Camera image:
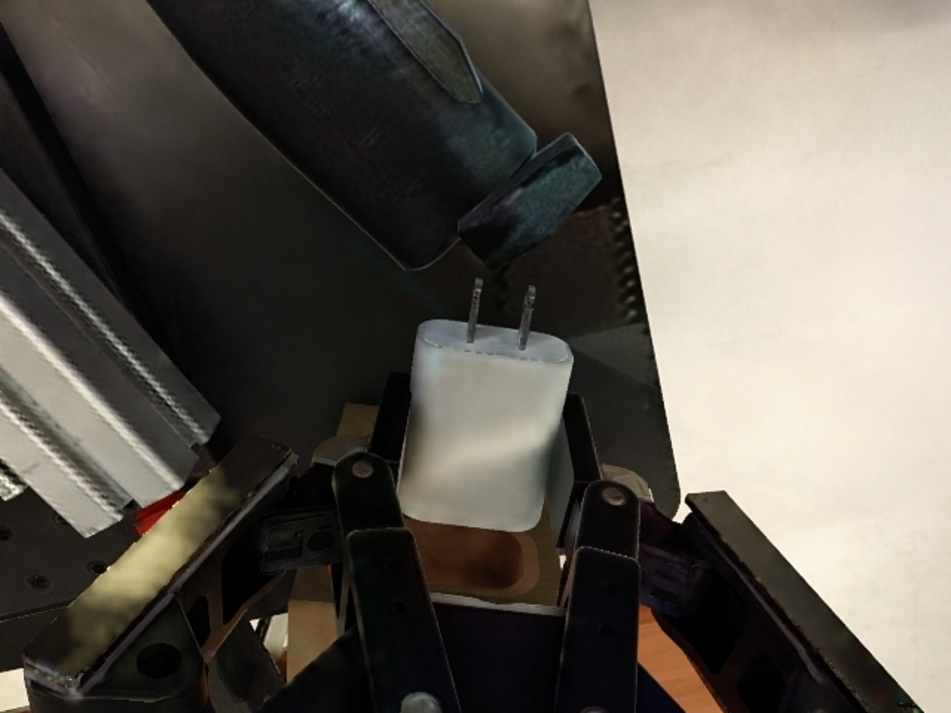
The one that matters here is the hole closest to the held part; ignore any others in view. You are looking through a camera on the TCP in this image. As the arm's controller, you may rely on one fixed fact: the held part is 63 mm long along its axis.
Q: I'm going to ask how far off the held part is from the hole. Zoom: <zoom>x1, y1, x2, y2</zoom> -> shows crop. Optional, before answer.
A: <zoom>230, 253, 690, 713</zoom>
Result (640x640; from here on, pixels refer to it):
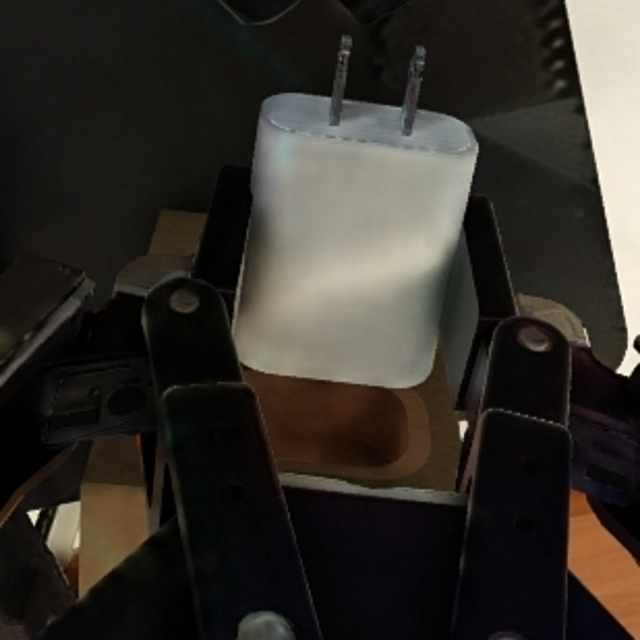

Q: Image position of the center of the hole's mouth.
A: (308, 416)

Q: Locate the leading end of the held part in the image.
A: (330, 348)

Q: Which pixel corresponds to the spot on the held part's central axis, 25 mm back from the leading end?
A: (350, 233)

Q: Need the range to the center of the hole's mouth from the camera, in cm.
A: 21.4 cm

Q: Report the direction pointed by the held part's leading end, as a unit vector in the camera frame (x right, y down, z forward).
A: [-0.15, 0.92, 0.36]

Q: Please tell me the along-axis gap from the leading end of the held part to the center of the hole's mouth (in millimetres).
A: 14.4 mm

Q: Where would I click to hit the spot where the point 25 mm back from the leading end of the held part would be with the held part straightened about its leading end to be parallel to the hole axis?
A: (347, 241)

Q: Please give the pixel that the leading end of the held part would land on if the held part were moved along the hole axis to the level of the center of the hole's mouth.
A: (321, 405)

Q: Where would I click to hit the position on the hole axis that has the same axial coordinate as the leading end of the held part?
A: (316, 359)

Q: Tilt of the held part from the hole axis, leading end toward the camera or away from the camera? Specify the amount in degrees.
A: toward, 7°

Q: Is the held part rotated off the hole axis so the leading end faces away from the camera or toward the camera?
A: toward

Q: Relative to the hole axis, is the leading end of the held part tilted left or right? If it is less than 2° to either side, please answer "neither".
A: neither

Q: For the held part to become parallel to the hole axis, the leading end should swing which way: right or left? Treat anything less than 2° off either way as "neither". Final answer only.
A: neither

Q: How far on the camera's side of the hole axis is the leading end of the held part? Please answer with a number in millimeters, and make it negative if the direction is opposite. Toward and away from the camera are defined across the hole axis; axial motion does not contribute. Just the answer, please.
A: -3.9

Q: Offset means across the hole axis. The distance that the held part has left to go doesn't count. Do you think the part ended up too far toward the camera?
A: No
